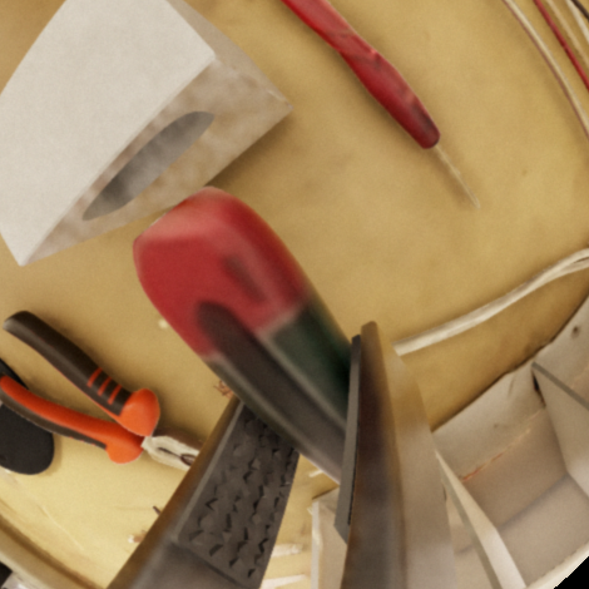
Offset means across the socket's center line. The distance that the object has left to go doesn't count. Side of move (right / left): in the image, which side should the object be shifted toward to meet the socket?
Right

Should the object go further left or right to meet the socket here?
right

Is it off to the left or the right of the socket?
left

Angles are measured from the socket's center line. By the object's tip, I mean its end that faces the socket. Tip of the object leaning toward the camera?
Yes

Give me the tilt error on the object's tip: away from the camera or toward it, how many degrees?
Toward the camera, 4.8°

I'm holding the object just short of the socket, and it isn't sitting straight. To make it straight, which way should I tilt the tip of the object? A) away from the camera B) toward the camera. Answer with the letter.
A

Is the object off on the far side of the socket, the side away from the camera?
Yes
